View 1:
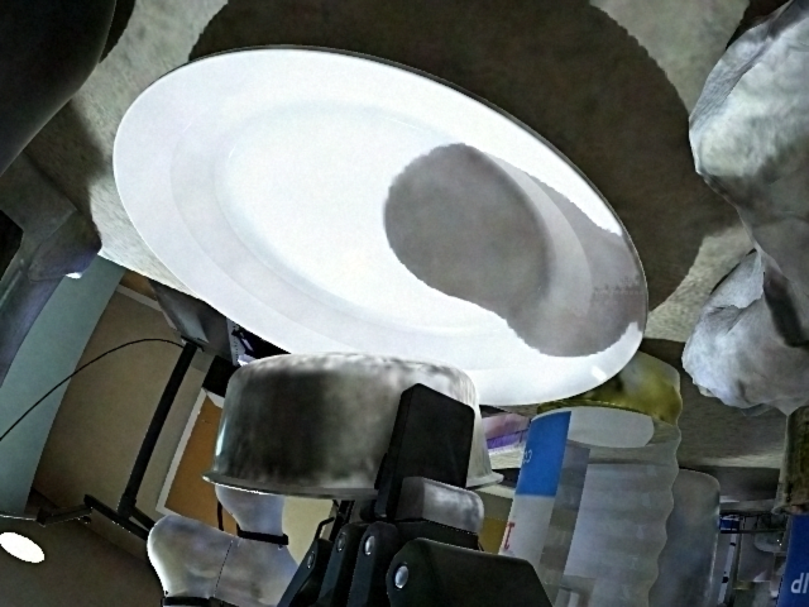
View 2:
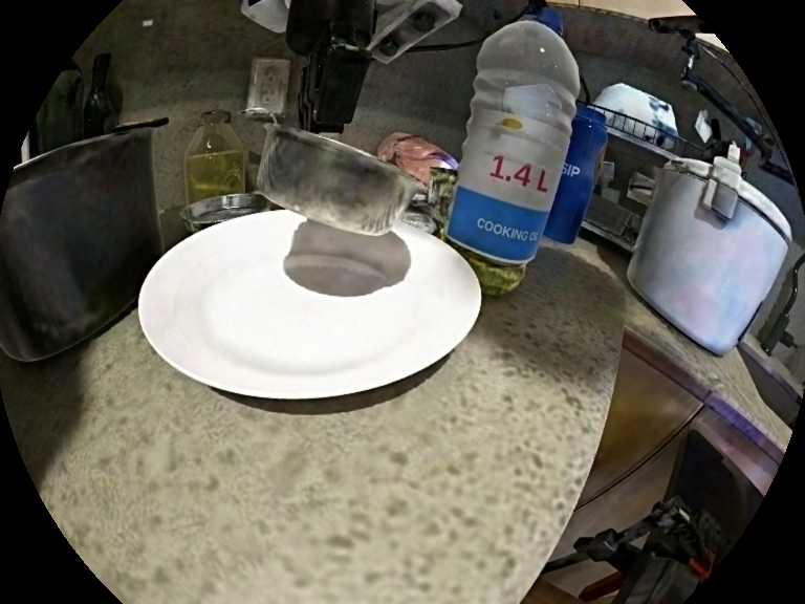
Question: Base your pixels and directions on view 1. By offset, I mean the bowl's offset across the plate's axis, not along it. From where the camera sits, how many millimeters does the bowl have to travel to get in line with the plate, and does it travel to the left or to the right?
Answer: 10.7 mm, to the left
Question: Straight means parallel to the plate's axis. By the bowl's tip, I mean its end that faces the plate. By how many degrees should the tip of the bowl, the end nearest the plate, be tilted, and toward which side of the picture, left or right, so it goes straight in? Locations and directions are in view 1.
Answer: 19° to the right
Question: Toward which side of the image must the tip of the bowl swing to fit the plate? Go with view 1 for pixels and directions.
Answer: Right
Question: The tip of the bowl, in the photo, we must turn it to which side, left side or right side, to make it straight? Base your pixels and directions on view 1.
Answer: right
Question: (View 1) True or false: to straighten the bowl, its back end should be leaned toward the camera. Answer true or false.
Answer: true
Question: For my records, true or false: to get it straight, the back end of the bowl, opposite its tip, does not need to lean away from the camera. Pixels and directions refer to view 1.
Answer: True
